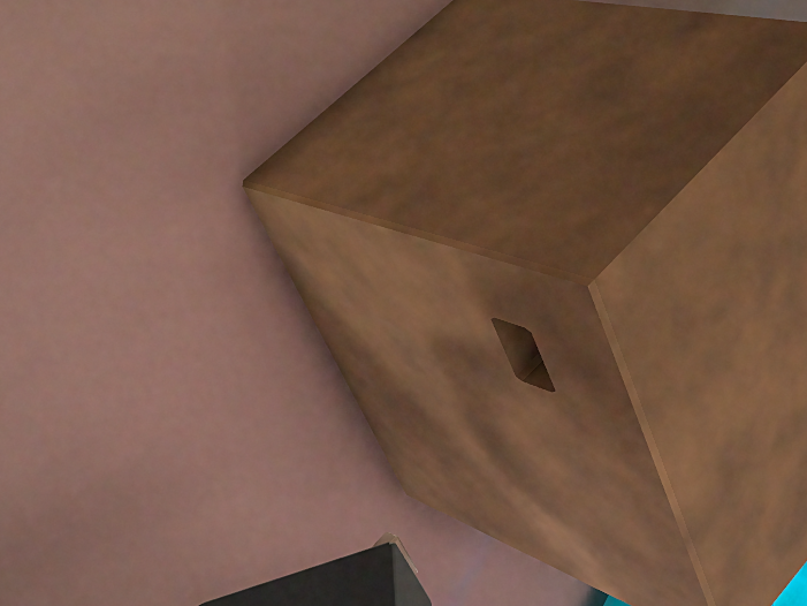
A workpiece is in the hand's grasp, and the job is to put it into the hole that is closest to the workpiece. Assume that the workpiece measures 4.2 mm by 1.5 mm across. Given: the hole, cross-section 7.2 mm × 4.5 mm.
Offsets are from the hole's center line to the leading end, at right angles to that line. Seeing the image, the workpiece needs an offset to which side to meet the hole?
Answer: The left
